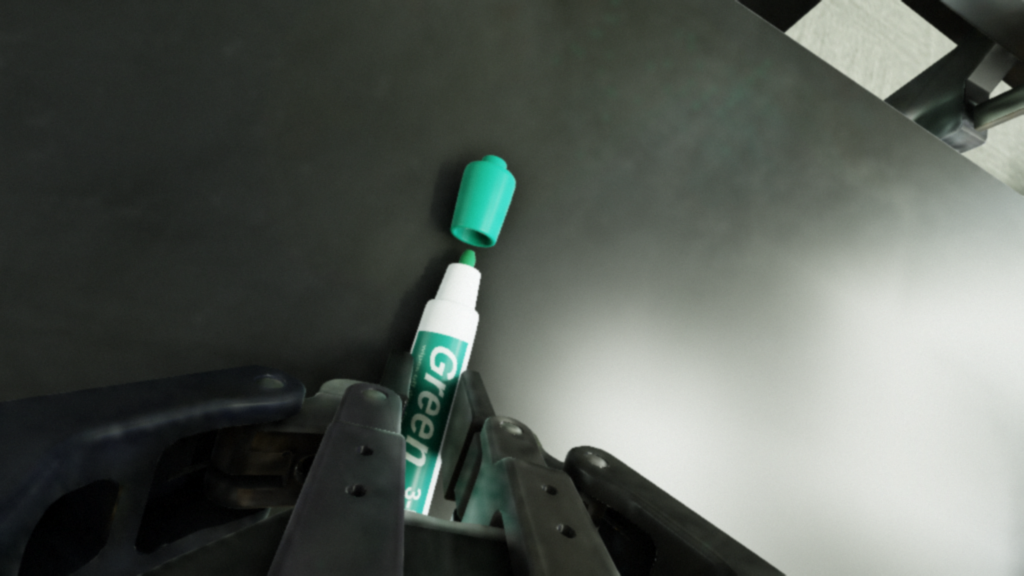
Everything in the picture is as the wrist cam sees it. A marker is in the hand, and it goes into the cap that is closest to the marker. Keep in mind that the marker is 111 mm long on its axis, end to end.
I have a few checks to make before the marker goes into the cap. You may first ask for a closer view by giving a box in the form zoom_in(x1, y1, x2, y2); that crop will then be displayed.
zoom_in(410, 200, 570, 360)
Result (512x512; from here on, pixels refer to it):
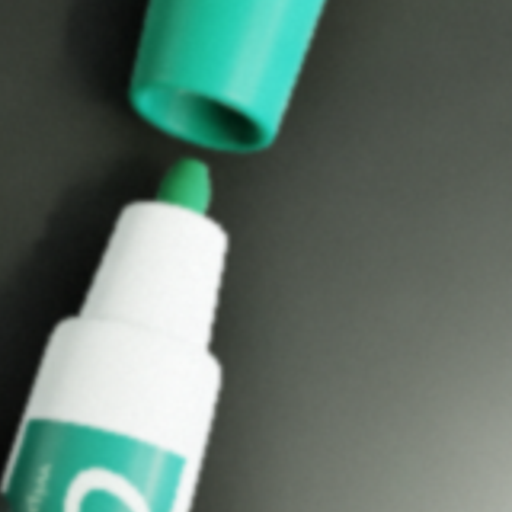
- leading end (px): (192, 163)
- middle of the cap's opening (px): (201, 120)
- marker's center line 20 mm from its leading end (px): (141, 340)
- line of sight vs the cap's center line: 70 degrees
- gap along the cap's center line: 4.1 mm
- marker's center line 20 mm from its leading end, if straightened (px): (138, 343)
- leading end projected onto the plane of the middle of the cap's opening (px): (203, 128)
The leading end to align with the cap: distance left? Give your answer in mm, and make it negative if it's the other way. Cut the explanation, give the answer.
0.5
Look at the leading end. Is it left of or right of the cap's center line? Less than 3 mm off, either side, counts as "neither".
neither
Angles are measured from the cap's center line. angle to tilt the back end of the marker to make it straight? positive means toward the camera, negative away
-5°
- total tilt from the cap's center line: 5 degrees
